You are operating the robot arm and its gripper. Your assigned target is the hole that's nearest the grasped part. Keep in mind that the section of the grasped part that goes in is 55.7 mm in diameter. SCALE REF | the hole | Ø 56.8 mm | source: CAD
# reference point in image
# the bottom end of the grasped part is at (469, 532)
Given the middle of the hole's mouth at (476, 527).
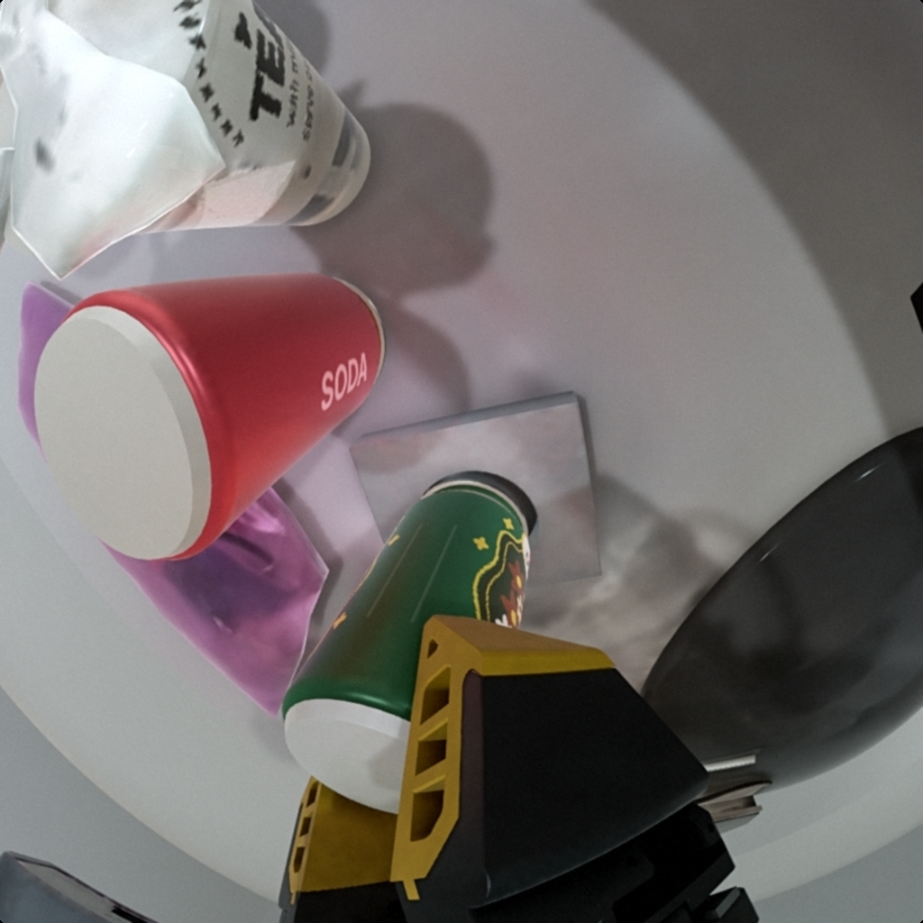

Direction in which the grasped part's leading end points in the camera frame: [0.21, -0.37, 0.91]
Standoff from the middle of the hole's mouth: 3.9 mm
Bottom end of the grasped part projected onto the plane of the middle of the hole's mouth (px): (470, 527)
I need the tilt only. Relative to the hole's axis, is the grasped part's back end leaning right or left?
Left
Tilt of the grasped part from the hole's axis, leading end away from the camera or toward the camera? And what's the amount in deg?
Away, 1°
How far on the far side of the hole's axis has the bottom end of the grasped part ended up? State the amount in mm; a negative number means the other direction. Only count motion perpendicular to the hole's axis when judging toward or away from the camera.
0.5
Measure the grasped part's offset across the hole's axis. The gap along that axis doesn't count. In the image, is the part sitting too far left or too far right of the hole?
Left
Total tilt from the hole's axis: 5°
